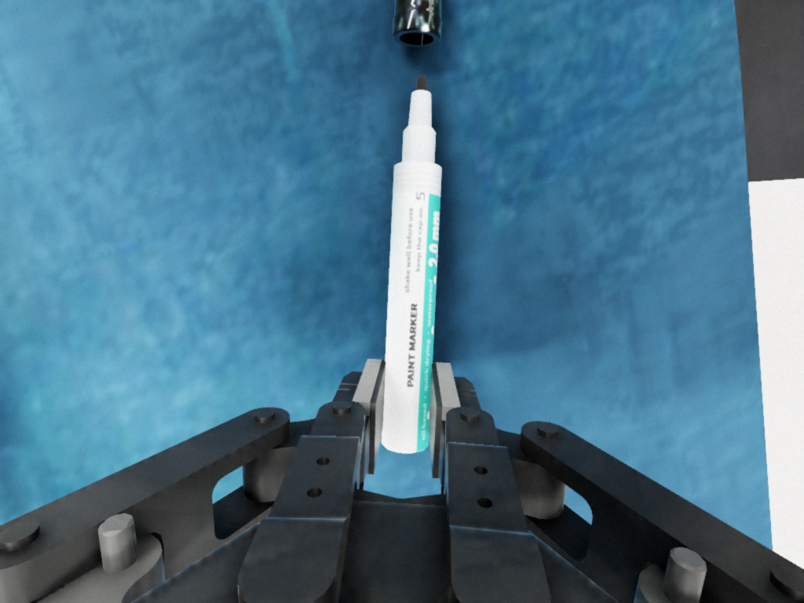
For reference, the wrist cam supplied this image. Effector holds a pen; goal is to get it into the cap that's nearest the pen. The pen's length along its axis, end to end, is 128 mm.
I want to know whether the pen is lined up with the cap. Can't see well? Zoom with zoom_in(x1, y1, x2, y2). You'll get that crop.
zoom_in(370, 0, 530, 160)
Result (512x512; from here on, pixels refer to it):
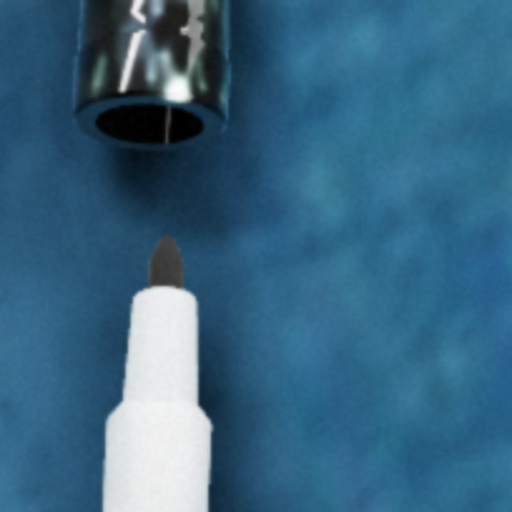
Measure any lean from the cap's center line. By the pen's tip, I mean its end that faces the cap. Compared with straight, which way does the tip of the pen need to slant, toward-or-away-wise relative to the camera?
Toward the camera
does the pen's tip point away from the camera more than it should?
yes
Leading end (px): [167, 239]
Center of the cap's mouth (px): [149, 124]
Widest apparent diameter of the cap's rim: 108 px
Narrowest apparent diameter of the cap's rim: 40 px
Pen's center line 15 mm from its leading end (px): [161, 381]
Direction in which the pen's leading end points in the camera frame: [0.05, -1.00, -0.02]
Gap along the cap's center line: 11.7 mm
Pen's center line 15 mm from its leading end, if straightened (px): [160, 389]
